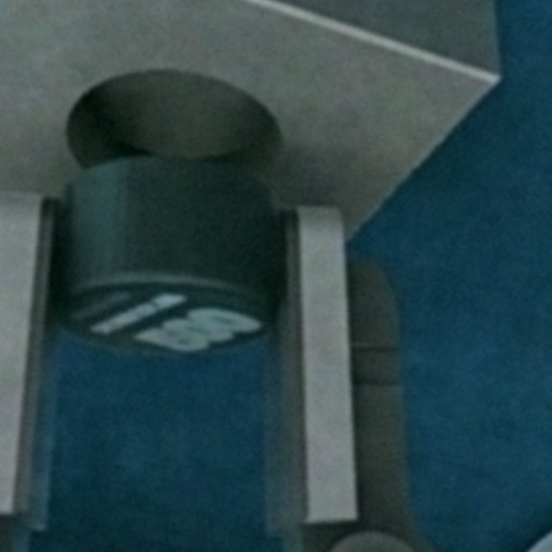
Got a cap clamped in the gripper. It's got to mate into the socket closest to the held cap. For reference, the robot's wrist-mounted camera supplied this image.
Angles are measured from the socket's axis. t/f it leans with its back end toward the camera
false
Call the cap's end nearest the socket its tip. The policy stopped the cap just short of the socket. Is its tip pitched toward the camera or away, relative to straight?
Its tip is pitched toward the camera.
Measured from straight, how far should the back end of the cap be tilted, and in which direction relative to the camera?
9°, toward the camera
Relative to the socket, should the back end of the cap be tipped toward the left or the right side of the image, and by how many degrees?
Toward the left side, 4 degrees
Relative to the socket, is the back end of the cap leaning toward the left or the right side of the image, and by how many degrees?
Toward the right side, 4 degrees
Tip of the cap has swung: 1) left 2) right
1
